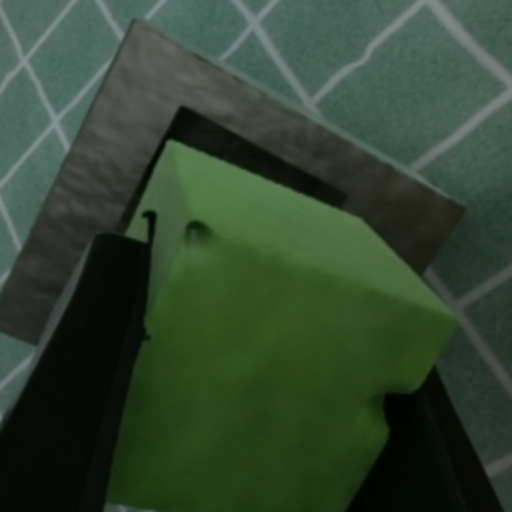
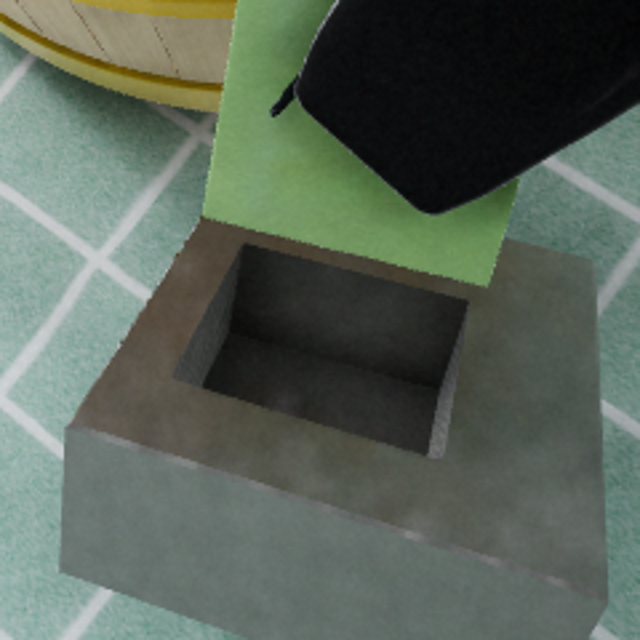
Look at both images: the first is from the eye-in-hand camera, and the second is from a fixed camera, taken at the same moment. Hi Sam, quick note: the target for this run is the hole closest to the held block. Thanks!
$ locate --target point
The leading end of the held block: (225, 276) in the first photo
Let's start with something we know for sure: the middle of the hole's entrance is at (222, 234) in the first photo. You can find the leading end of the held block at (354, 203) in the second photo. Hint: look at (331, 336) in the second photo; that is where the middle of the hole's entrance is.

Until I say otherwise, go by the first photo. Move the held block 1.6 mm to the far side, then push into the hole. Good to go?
No. Tilt the held block's rear end 7 deg left and 4 deg to the near side, pivoting on its leading end. Turn it 4 deg clockwise, as seen from its rear end. Then make that move, and guide it straight in.
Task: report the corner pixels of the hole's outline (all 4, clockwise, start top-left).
(180, 103), (351, 196), (258, 345), (92, 272)
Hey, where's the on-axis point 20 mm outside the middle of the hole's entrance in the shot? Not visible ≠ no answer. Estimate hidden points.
(228, 275)
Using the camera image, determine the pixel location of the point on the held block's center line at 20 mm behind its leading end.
(253, 348)
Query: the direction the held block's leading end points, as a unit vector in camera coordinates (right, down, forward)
[-0.24, -0.37, 0.90]
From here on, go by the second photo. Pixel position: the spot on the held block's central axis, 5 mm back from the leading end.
(362, 168)
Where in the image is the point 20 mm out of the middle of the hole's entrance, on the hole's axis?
(358, 222)
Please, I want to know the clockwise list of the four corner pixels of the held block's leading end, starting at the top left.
(251, 137), (481, 187), (490, 289), (199, 222)
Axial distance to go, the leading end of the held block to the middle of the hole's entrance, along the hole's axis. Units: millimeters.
23.6 mm
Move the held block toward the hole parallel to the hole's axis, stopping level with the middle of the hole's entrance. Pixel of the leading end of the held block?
(322, 340)
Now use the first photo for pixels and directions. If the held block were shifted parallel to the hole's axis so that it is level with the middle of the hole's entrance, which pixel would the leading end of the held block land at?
(218, 226)
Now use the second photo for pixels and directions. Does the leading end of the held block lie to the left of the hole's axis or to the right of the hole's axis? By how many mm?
left, 1.1 mm
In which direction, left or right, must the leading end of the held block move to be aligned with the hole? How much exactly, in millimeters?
right, 1.1 mm
